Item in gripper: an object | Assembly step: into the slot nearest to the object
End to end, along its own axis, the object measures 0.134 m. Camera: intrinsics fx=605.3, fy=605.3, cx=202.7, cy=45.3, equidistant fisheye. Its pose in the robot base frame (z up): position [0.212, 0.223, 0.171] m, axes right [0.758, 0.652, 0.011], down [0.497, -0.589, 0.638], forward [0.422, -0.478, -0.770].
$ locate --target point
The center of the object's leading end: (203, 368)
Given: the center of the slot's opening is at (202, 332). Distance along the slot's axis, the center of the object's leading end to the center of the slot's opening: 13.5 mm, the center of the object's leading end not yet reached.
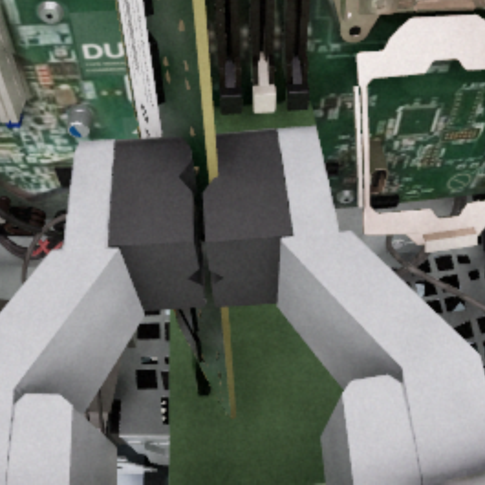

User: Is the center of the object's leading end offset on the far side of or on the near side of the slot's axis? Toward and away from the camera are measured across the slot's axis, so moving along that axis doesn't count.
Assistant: Near side

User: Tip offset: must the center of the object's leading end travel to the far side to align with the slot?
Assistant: Yes

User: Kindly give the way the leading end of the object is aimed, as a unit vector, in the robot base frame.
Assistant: [0.70, -0.71, 0.12]

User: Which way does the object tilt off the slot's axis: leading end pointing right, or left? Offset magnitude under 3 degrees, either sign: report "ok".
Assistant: ok

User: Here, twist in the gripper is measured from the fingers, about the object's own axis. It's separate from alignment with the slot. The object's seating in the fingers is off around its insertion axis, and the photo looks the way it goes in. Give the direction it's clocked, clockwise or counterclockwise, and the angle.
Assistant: counterclockwise, 23°

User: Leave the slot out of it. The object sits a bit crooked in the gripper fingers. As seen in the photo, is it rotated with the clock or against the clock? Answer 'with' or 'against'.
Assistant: against

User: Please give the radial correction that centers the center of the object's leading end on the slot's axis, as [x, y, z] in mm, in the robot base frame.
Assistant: [-0.7, -0.7, -14.9]

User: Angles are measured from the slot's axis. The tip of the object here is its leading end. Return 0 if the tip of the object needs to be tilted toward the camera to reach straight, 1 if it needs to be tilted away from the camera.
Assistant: 1

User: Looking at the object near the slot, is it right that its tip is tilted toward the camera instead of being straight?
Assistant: Yes

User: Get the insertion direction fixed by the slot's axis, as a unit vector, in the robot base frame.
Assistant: [0.69, -0.72, 0.00]

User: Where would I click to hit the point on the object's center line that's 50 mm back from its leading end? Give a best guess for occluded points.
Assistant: (182, 231)

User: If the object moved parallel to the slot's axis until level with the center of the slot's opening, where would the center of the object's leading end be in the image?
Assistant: (206, 386)

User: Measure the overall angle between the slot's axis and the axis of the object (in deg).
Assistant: 7 degrees
